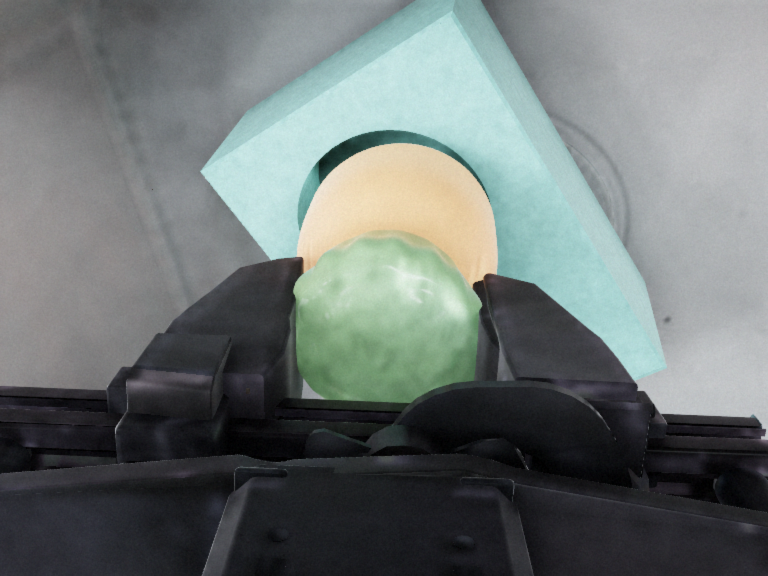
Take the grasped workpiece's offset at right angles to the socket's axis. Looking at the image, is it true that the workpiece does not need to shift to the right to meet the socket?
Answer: Yes
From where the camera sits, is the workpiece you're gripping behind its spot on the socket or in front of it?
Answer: In front
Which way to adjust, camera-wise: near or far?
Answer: Far.
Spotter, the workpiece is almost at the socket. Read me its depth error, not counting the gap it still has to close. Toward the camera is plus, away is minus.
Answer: +1.2 mm
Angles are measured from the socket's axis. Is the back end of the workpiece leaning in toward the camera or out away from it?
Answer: toward
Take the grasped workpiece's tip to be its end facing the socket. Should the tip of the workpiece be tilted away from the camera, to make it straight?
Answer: No
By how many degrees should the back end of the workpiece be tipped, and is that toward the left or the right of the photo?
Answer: 2°, toward the left.
